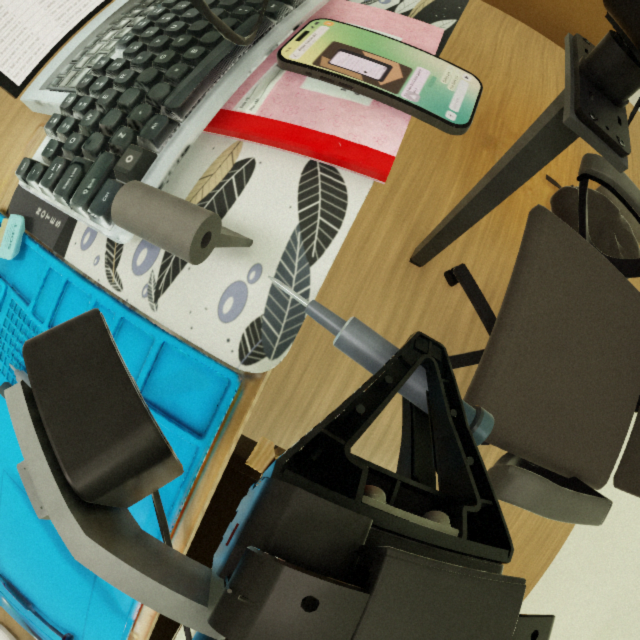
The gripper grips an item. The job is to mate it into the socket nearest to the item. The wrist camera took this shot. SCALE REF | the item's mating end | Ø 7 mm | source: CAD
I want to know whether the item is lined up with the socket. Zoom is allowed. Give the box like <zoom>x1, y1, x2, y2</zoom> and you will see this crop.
<zoom>170, 190, 350, 370</zoom>
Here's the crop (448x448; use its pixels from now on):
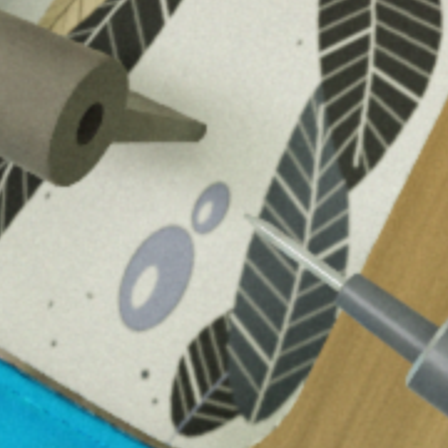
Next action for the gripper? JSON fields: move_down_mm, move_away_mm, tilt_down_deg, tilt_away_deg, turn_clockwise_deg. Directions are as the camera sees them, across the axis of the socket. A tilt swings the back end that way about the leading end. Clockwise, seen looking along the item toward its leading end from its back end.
{"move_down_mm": -2.2, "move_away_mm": -3.2, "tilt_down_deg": -9, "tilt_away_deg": 7, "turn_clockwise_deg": 0}
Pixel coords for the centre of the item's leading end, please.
[245, 214]
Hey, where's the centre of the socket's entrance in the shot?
[90, 124]
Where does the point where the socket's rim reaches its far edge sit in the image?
[98, 128]
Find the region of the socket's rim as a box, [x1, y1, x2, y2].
[76, 102, 103, 145]
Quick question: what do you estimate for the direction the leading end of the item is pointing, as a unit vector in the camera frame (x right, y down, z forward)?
[-0.80, -0.58, 0.13]
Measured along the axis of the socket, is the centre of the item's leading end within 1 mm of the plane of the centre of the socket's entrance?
no
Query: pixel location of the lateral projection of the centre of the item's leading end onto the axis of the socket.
[247, 199]
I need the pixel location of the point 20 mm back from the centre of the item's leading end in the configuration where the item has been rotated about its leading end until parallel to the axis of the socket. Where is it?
[356, 270]
